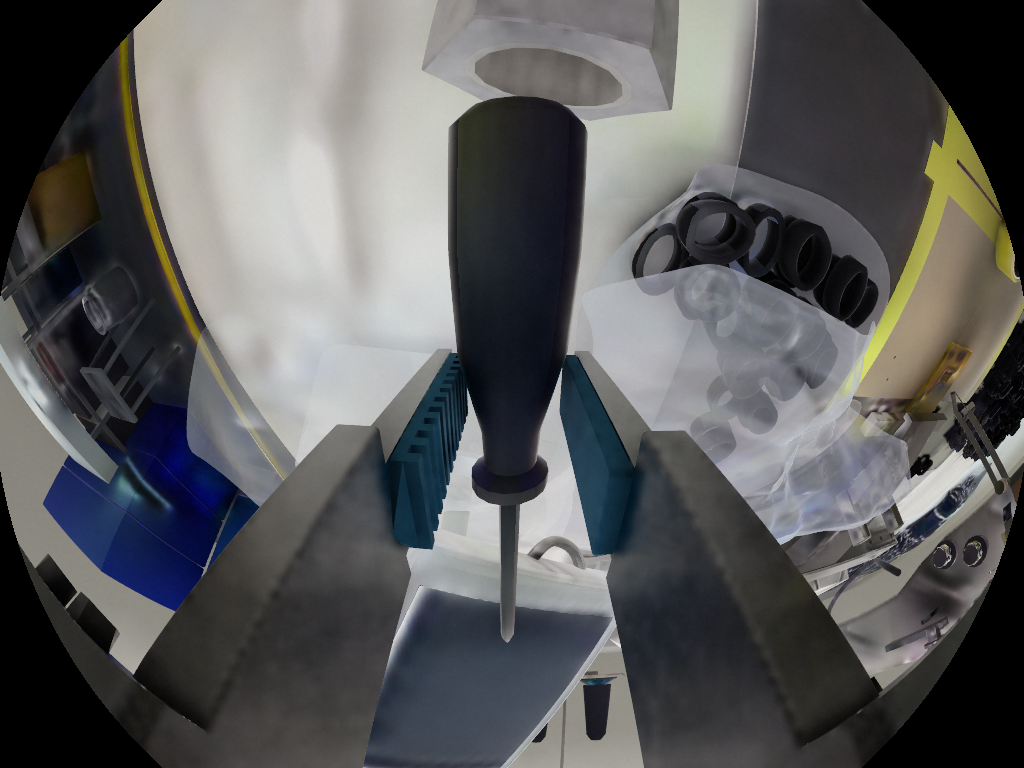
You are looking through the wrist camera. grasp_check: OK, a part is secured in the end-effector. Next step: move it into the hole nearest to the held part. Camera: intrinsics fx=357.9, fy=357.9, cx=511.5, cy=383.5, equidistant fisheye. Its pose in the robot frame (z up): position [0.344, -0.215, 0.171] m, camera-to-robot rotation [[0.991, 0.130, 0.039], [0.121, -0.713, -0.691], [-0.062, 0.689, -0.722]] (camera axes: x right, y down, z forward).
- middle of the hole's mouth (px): (549, 80)
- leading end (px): (521, 111)
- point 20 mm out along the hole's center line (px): (537, 158)
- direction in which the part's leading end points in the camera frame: [0.02, -0.91, -0.41]
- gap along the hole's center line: 11.1 mm
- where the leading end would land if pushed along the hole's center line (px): (528, 66)
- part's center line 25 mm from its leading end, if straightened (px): (504, 223)
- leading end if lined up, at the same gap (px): (543, 122)
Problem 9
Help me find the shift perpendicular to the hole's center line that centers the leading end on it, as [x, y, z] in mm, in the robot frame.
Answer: [4.9, -2.0, -5.7]
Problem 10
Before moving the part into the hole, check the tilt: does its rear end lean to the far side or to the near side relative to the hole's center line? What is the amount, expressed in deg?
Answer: 0.7° to the near side
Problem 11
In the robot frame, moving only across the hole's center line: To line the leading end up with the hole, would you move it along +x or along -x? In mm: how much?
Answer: 4.9 mm +x
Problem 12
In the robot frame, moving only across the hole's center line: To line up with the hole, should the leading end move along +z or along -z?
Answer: -z
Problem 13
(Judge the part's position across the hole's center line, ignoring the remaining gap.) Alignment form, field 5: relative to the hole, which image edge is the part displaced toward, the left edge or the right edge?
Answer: Left edge
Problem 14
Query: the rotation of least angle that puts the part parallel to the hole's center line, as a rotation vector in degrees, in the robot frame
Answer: [1, -2, -6]
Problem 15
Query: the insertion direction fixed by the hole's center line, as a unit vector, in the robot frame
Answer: [0.00, 0.95, -0.32]
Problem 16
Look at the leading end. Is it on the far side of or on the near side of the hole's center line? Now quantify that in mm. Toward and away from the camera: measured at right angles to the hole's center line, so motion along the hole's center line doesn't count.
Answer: 6.0 mm to the near side
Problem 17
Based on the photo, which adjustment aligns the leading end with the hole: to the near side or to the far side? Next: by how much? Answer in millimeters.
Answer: 6.0 mm to the far side
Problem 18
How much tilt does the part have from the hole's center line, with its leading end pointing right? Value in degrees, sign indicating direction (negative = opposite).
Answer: -6.8
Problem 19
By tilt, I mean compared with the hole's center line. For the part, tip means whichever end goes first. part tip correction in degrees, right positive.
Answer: 6.8
